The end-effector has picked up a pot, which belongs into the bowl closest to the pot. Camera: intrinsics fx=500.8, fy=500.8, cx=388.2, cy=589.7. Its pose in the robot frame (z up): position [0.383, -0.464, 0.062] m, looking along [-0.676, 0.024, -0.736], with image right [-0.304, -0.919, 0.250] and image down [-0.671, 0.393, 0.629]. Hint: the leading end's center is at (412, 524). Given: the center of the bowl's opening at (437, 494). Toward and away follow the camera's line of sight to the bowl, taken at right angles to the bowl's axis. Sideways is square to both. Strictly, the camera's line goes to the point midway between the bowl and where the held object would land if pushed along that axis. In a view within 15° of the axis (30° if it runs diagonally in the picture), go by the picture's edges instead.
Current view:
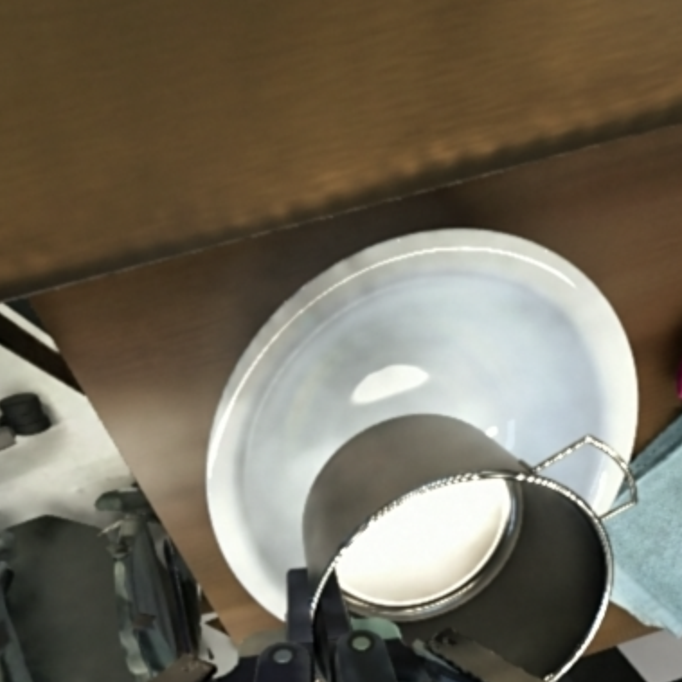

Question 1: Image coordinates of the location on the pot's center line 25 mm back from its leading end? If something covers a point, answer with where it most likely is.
(429, 555)
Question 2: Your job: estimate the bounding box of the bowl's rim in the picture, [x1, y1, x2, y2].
[229, 256, 621, 637]
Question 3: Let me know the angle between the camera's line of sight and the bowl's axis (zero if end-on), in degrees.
36
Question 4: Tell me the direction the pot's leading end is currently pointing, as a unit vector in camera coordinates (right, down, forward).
[-0.20, -0.55, 0.81]
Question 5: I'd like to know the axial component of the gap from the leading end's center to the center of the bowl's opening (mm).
37
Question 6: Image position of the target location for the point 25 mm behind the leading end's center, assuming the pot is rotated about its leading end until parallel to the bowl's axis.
(432, 560)
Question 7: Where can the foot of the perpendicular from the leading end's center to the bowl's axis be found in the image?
(465, 536)
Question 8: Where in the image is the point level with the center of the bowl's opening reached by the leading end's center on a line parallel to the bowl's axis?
(389, 482)
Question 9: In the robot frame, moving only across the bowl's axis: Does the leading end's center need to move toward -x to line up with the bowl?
Yes
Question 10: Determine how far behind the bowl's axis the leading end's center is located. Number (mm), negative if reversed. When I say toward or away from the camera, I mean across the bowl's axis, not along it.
-20
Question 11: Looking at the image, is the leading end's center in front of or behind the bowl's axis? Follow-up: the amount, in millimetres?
20 mm in front
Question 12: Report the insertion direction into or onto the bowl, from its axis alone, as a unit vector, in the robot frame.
[0.00, 0.00, -1.00]
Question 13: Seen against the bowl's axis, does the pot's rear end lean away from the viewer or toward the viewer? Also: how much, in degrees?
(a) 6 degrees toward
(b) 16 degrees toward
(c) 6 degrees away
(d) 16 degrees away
a
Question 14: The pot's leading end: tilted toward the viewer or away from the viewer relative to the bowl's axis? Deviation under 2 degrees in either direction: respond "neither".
Away
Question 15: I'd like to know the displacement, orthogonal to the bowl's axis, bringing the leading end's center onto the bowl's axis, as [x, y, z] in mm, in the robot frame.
[-16.8, -19.4, 0.0]
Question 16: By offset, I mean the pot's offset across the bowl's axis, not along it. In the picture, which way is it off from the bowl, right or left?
left
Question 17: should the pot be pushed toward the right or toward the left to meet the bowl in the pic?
toward the right
